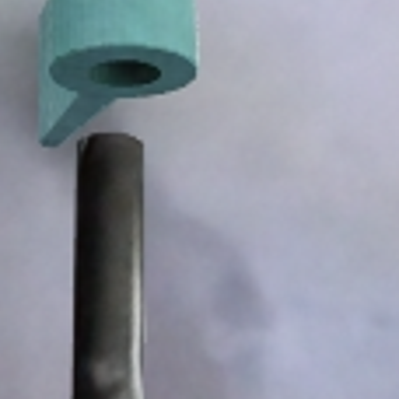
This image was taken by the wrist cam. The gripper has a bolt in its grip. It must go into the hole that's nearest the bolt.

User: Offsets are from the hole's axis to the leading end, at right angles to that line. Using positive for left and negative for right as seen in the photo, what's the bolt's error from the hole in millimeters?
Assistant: +2.9 mm

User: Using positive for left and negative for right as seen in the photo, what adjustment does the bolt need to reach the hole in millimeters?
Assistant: -2.9 mm

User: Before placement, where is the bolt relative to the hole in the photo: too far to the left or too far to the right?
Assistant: It's too far to the left.

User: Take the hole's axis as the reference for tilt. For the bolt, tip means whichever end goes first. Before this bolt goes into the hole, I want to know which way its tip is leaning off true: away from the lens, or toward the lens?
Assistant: Away from the lens

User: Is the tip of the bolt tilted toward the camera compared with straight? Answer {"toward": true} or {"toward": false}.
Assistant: {"toward": false}
